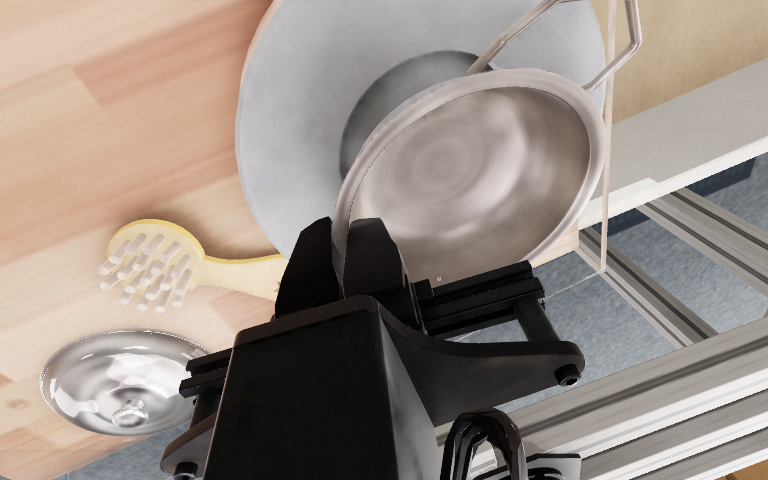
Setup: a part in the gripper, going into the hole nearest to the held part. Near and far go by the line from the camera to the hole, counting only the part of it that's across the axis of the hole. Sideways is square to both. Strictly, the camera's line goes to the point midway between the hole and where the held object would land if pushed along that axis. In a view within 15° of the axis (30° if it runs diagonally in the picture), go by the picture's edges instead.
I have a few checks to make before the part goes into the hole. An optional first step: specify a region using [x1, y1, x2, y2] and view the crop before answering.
[210, 0, 600, 390]
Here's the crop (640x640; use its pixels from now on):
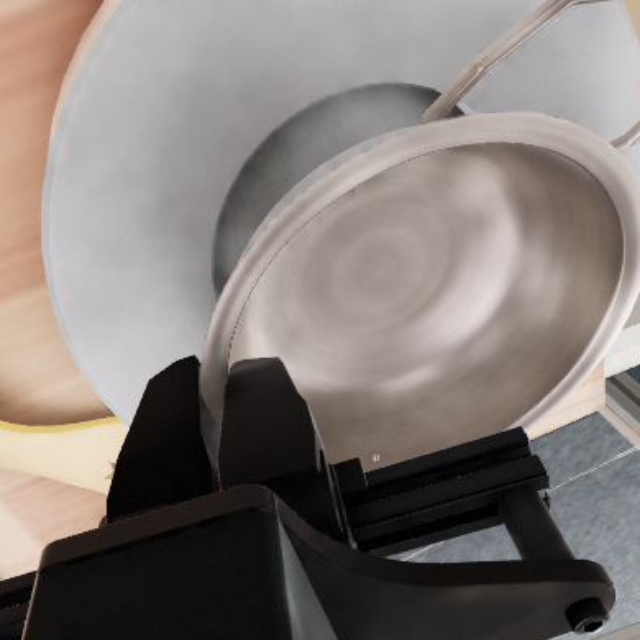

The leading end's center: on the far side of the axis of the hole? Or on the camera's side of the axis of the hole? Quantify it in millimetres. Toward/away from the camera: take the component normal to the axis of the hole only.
far side, 0.3 mm

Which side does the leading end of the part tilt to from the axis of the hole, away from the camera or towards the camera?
towards

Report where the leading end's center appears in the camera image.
(378, 270)

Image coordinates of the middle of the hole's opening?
(370, 257)

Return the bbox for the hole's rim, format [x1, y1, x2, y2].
[212, 82, 517, 391]

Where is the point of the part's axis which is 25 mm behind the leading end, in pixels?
(422, 336)

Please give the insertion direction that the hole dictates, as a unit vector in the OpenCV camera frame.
[-0.25, -0.56, 0.79]

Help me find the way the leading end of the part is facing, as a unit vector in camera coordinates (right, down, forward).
[-0.27, -0.68, 0.68]

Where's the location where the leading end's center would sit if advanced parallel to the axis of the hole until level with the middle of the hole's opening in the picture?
(369, 260)

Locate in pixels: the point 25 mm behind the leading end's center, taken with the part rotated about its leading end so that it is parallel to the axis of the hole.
(423, 320)
